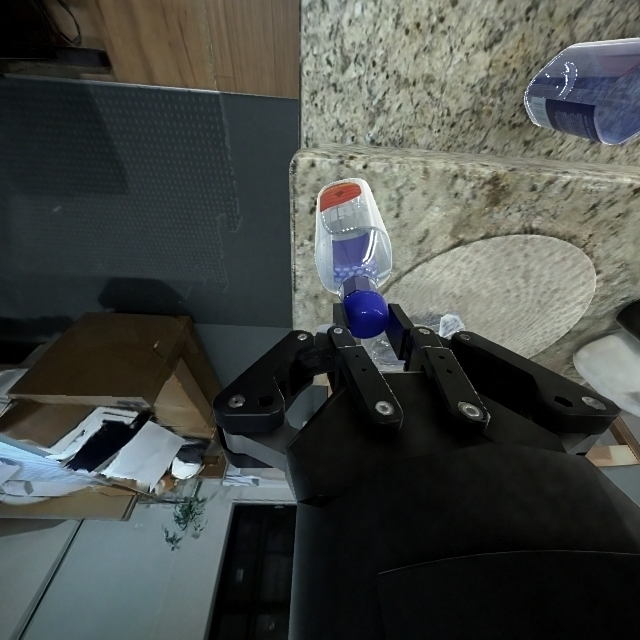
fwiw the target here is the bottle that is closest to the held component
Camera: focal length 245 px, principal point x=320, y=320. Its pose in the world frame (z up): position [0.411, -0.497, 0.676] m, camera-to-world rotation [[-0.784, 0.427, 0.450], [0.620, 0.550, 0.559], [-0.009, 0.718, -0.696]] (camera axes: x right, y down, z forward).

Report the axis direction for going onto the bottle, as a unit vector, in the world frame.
[0.00, 0.00, -1.00]
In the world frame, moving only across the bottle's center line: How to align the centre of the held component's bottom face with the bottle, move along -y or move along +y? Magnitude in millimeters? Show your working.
Move right ≈ -1.9 mm, along [-0.91, 0.42, 0.00]
Move to the far side ≈ -0.1 mm, along [0.42, 0.91, 0.00]
y: -1.9 × 0.42 + -0.1 × 0.91 = -0.9 mm
=> -y, 0.9 mm
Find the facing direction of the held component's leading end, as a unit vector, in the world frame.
[0.01, -0.01, -1.00]
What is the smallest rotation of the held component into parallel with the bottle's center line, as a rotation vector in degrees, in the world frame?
[1, 1, 0]
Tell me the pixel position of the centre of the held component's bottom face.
x=363, y=306
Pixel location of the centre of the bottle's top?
x=359, y=303
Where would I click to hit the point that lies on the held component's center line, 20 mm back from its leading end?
x=366, y=326
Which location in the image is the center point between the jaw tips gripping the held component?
x=363, y=317
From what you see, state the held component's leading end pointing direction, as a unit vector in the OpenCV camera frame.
[-0.01, -0.72, 0.70]
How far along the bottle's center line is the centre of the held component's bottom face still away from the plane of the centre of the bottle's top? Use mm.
3.1 mm
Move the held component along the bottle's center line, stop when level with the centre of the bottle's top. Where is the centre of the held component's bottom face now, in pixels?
x=362, y=303
